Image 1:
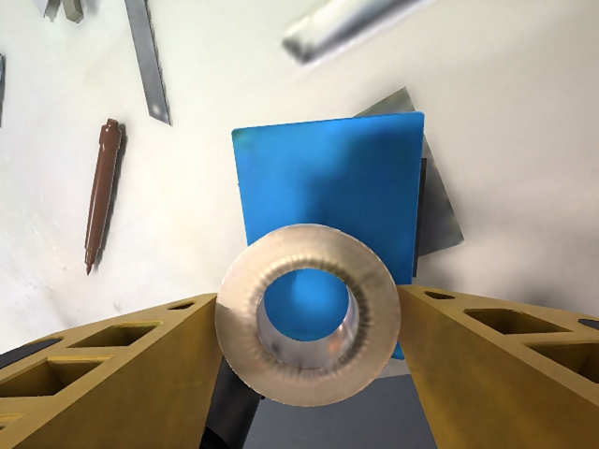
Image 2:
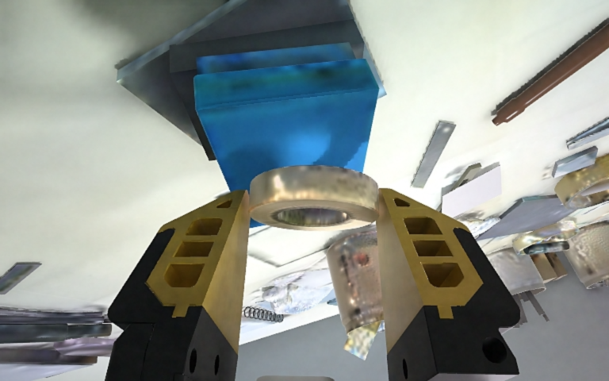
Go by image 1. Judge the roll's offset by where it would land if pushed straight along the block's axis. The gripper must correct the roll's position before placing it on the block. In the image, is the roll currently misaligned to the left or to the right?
To the left

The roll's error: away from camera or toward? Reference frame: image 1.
Away from the camera.

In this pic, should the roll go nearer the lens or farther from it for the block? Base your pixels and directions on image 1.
Nearer

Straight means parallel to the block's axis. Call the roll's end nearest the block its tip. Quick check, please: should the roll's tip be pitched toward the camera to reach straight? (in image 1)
Yes

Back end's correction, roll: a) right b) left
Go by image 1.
b

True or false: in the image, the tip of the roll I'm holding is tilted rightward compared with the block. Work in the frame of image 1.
False

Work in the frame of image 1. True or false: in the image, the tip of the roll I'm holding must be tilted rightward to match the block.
True
